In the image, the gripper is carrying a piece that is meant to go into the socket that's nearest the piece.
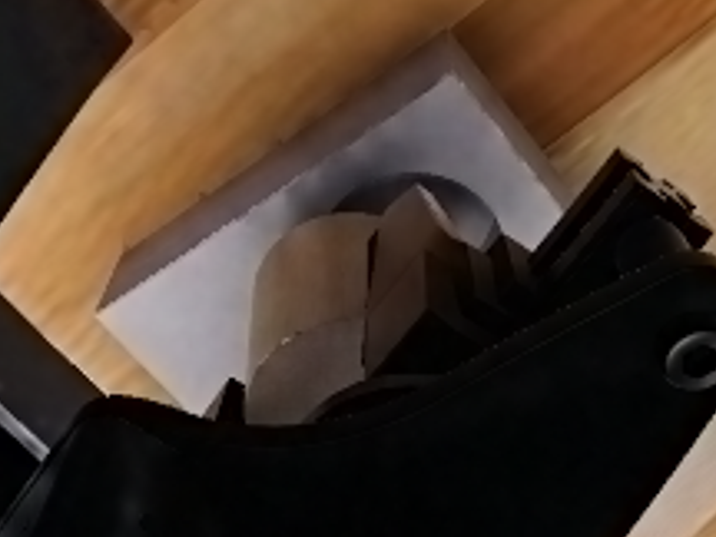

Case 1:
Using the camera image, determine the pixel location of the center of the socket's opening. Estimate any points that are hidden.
[411, 256]

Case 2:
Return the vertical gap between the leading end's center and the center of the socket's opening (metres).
0.0104

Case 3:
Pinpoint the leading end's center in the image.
[348, 297]

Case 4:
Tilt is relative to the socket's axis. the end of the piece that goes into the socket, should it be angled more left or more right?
right

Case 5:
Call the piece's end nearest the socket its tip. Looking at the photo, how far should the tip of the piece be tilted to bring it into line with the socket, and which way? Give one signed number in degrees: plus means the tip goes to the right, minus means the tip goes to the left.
5°

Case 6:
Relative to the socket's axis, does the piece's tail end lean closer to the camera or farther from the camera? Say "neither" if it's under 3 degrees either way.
neither

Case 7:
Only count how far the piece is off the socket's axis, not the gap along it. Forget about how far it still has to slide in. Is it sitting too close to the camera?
No

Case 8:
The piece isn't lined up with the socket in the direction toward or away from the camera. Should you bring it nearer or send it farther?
Nearer

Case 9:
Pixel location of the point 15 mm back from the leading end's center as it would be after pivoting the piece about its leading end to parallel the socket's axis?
[344, 352]

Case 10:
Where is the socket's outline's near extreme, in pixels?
[415, 172]

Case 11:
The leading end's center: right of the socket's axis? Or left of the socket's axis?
Left

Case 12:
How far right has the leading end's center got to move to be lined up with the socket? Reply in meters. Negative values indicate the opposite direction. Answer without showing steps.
0.0096

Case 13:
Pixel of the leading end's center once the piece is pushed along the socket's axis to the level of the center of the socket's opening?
[351, 263]
